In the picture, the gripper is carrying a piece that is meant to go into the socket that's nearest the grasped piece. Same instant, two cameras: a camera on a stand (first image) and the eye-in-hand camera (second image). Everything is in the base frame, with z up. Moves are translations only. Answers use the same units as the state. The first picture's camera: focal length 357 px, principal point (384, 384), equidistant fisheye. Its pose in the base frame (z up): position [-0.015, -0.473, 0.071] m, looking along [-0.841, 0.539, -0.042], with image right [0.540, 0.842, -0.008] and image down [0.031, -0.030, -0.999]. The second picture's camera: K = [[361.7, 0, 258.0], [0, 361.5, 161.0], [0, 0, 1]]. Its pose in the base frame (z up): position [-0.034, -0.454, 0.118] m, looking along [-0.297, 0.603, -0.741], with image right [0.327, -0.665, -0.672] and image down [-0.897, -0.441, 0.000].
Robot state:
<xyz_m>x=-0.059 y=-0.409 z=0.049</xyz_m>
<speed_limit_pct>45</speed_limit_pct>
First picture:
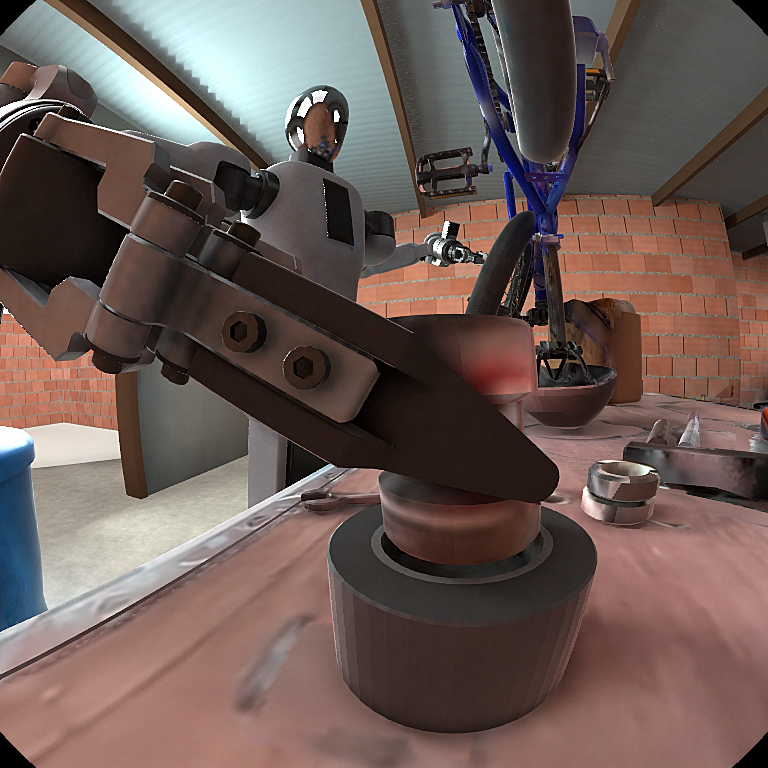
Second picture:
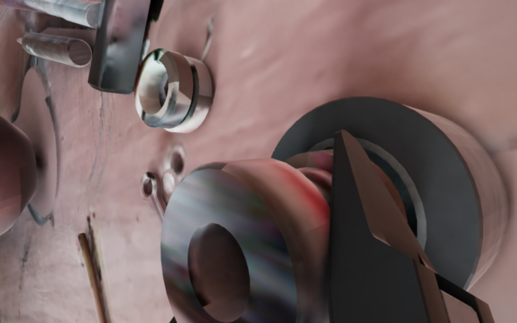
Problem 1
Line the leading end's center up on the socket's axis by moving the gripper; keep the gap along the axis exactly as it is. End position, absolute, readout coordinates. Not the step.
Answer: x=-0.059 y=-0.409 z=0.049
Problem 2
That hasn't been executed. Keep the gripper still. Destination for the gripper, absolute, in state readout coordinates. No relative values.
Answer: x=-0.059 y=-0.409 z=0.049
